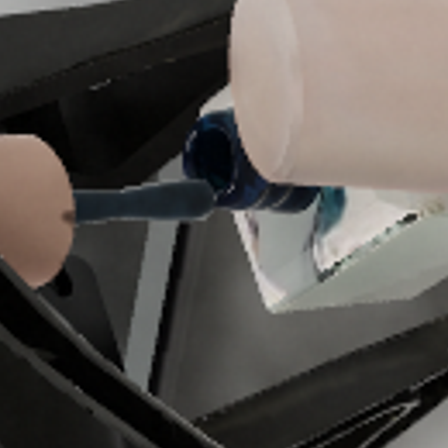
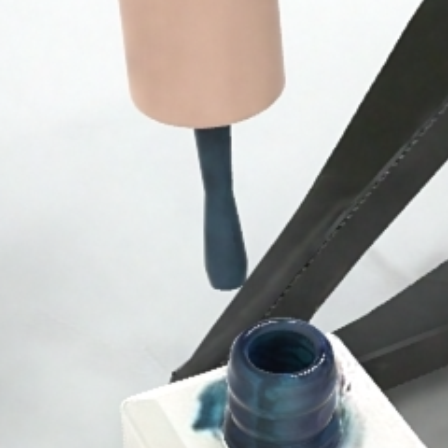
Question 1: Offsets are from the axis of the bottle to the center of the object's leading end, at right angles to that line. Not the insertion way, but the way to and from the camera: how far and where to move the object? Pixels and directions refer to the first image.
5.9 mm farther from the camera
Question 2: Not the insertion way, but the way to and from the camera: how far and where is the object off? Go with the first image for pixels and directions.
5.9 mm too close to the camera
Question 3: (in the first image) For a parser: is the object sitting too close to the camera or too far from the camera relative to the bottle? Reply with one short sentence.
It is too close to the camera.
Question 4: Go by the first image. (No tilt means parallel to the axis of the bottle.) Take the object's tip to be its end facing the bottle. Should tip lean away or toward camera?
toward
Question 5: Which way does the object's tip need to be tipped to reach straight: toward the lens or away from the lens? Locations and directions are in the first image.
Toward the lens, by 3.5°.
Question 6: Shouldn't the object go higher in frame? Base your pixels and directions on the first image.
Yes
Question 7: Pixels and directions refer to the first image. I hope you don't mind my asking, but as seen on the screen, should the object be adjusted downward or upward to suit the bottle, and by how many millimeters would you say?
Upward, 4.4 mm
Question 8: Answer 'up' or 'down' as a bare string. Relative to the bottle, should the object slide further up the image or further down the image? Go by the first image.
up
